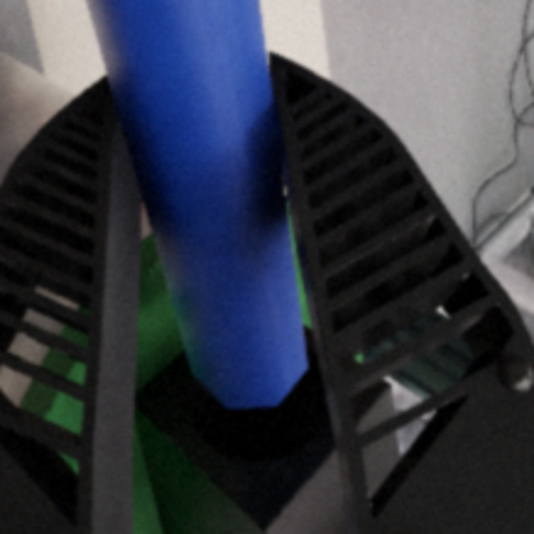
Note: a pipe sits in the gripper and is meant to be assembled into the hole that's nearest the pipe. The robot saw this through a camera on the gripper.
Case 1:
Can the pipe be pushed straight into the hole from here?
Not yet. Tilt the pipe's tail end 15° away from the viewer, pivoting on its leading end. Move the pipe 2.4 mm away from the viewer. Then push it straight in.
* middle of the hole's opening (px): (257, 391)
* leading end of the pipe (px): (248, 350)
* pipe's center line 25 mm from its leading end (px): (233, 277)
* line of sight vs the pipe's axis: 27°
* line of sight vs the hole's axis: 40°
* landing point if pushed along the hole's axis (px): (258, 402)
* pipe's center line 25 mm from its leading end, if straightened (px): (230, 248)
